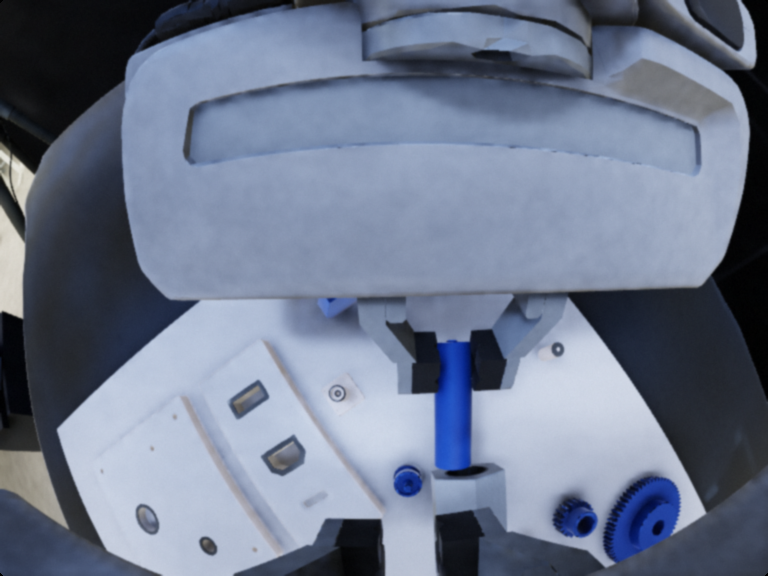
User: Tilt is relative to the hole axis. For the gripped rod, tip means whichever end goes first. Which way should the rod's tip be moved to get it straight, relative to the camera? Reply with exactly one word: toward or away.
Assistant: toward

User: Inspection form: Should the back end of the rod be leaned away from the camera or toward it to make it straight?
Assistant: The back end should be leaned 8.4° away from the camera.

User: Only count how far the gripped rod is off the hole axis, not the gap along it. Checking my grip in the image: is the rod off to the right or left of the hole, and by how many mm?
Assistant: Left, 5 mm

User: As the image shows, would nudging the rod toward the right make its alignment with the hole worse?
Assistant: No

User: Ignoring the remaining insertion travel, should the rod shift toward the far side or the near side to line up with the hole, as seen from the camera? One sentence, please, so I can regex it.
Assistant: It should shift toward the far side.

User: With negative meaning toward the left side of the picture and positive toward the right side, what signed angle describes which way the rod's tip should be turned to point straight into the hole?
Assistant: +4.7°

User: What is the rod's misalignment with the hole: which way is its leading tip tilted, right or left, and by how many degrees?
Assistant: Left, 4.7 degrees

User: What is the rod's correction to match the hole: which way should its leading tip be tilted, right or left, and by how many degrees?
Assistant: Right, 4.7 degrees
